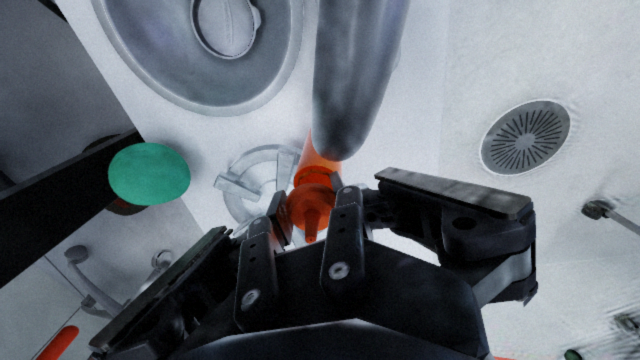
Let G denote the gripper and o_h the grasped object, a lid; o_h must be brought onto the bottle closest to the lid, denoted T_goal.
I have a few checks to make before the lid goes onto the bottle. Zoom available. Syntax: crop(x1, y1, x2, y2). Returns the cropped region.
crop(270, 140, 380, 250)
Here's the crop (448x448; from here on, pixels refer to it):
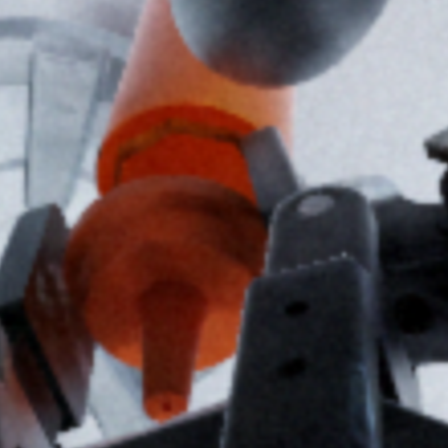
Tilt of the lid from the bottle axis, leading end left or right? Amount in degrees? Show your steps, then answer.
Leading end at (173, 261)
30 mm back along its center line: (176, 398)
If it were straight, that would be at (156, 397)
The difference has a component of 19.8 px right
At about 7.38 px/mm, that's 19.8 / 7.38 = 2.7 mm
Its back end leans asin(2.7 / 30) = 5° that way, so its leading end points left
Final answer: 5° left
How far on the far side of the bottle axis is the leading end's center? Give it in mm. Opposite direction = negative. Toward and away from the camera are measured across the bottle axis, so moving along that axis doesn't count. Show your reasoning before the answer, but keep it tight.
Leading end at (173, 261), bottle at (189, 199)
Gap along the axis ≈ 13.7 mm
Pushed straight on, it lands at (178, 213)
Its miss has a component of 14.9 px away from the camera
Scale that way ≈ 4.73 px/mm
Offset = 14.9 / 4.73 = 3.2 mm
Final answer: 3.2
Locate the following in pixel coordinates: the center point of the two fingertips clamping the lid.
(163, 218)
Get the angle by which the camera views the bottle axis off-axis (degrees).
34
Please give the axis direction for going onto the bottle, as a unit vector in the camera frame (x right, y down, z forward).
[0.05, -0.53, 0.85]
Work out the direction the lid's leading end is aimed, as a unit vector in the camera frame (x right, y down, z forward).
[-0.04, -0.53, 0.85]
